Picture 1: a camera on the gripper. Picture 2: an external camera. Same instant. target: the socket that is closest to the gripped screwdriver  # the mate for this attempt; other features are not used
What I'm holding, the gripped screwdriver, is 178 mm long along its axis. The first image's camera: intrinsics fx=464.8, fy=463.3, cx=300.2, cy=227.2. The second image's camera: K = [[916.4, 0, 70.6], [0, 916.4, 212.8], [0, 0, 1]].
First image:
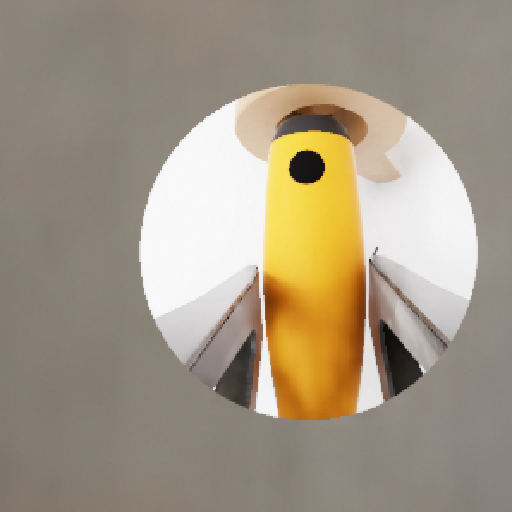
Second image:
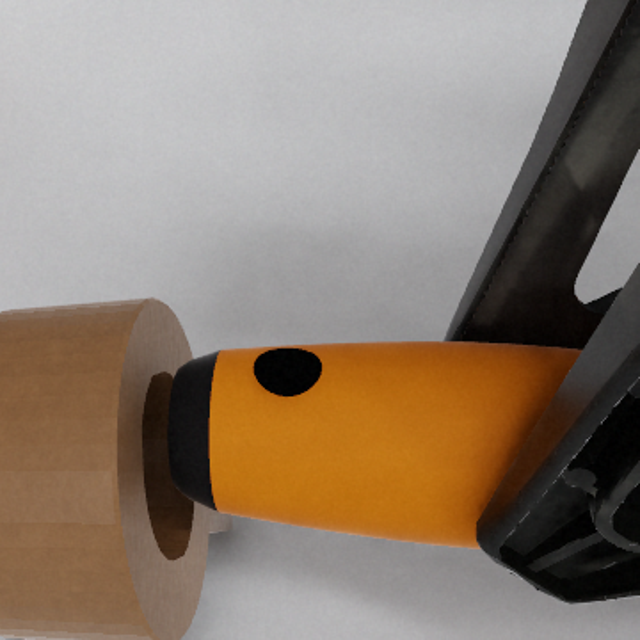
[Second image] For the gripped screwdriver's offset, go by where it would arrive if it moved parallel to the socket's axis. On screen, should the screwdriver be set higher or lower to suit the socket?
lower
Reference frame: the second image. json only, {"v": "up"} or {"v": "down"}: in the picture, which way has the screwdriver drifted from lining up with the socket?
{"v": "up"}
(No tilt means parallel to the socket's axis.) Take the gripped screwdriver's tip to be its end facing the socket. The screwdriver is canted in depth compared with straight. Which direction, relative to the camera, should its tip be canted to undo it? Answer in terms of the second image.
Away from the camera
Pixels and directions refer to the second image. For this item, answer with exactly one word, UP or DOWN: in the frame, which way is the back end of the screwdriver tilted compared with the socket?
DOWN
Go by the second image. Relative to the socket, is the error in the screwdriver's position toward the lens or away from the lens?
Toward the lens
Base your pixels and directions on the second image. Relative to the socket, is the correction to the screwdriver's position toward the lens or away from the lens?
Away from the lens
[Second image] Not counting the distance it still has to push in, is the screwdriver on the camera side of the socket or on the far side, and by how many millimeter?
On the camera side, 9.0 mm.
